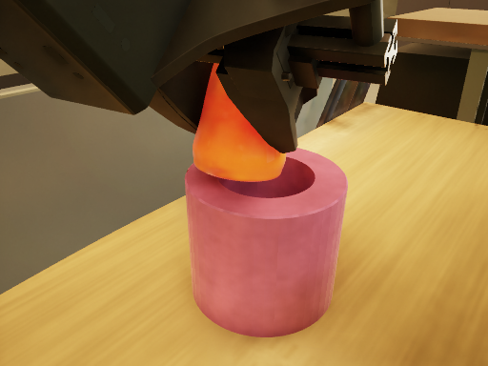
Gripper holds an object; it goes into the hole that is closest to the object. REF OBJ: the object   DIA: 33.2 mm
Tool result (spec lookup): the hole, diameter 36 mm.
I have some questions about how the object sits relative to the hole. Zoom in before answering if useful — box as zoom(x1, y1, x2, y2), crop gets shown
zoom(80, 40, 340, 300)
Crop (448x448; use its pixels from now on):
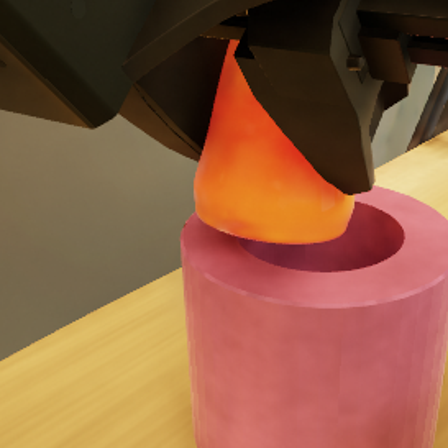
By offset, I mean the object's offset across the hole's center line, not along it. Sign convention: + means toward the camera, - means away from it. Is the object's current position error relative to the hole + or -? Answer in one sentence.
The error is +.
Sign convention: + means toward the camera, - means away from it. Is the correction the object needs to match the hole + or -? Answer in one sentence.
The correction is -.
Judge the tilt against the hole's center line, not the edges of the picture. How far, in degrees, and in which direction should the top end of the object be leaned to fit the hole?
6° to the left
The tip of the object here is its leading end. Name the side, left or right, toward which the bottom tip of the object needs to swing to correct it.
right
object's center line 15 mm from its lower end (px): (279, 153)
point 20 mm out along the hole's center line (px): (323, 141)
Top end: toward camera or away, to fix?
toward
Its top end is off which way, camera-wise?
Away from the camera.
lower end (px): (270, 223)
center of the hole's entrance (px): (319, 230)
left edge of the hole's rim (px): (235, 228)
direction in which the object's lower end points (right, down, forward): [-0.12, 0.94, 0.32]
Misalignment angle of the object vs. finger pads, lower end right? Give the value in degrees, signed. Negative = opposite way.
-1
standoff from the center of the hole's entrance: 2.6 mm
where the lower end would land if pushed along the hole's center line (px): (270, 234)
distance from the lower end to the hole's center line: 10.7 mm
